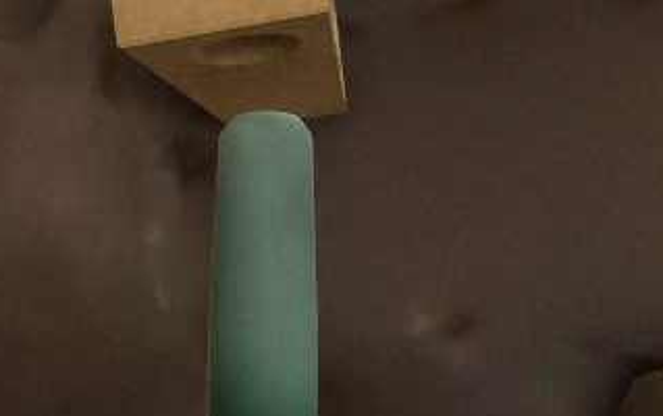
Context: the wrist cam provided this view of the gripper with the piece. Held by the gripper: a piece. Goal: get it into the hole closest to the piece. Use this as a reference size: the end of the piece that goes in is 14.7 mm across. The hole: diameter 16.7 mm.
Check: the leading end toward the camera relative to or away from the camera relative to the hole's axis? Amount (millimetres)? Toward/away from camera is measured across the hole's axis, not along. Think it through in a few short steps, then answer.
Leading end at [266, 114], hole at [244, 50]
Gap along the axis ≈ 9.5 mm
Pushed straight in, it lands at [258, 51]
Its miss has a component of 2.6 px away from the camera
Scale that way ≈ 1.62 px/mm
Offset = 2.6 / 1.62 = 1.6 mm
Answer: 1.6 mm away
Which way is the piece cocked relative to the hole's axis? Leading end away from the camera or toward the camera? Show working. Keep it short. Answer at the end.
If it were straight, the piece would be seen about 81° from end-on
It's seen about 74° from end-on
Its rear end leans 81 - 74 = 7° toward the camera, so its leading end points away from the camera
Answer: Away
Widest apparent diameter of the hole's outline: 114 px
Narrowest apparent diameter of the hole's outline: 28 px
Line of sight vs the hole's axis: 76°
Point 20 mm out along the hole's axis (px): [261, 185]
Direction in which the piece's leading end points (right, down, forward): [0.02, -1.00, 0.09]
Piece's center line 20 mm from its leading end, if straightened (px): [281, 246]
